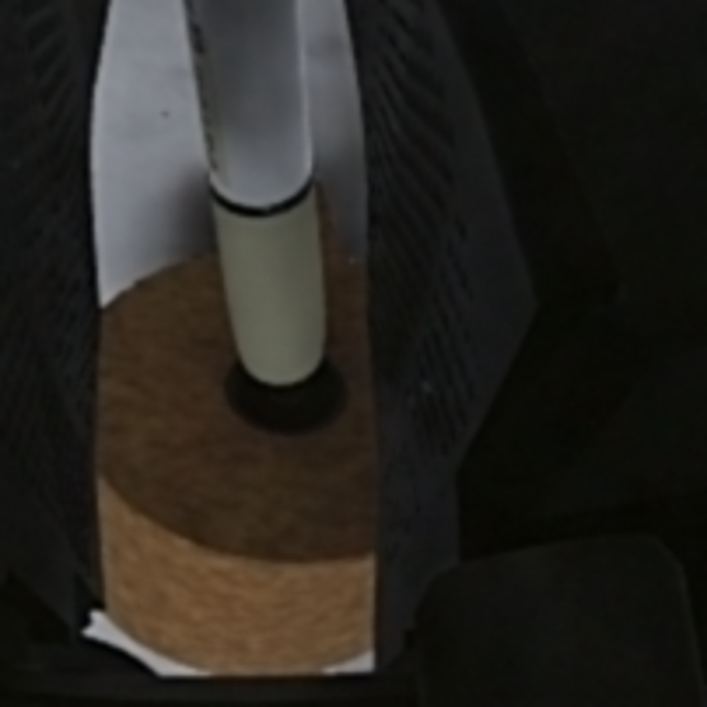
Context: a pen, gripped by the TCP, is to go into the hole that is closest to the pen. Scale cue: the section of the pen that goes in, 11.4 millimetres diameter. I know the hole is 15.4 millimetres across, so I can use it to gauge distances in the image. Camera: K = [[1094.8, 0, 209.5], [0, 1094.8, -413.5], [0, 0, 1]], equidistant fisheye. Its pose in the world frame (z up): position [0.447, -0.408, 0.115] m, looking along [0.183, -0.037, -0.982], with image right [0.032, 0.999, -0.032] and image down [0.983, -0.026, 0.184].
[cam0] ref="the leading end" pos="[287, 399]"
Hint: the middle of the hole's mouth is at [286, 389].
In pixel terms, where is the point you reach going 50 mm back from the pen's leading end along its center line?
[263, 198]
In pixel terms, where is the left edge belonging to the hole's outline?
[233, 379]
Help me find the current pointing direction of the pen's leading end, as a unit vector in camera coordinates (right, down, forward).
[0.10, 0.94, 0.34]
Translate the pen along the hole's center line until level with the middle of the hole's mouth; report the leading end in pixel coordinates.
[286, 403]
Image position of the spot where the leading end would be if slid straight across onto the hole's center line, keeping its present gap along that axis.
[287, 384]
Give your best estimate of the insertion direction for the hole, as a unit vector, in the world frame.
[0.99, -0.11, 0.00]
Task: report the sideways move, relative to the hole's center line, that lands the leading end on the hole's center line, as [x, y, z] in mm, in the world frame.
[0.0, 0.0, -2.8]
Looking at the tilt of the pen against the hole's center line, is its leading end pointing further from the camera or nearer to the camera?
Further
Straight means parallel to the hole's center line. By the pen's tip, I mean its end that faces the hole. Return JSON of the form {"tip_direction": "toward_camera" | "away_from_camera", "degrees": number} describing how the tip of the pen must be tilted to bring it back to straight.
{"tip_direction": "toward_camera", "degrees": 11}
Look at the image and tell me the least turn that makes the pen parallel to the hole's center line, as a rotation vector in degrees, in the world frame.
[-1, -9, -10]
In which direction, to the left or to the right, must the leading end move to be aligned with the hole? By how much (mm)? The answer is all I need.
Left, 0.5 mm
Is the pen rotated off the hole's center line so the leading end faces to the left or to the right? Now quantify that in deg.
Right, 8°
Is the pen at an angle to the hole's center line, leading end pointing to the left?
No
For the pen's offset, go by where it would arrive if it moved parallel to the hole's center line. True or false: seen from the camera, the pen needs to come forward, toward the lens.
False
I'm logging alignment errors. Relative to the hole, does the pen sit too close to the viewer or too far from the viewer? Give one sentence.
It sits too close to the viewer.
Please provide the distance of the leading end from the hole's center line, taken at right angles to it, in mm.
2.8 mm
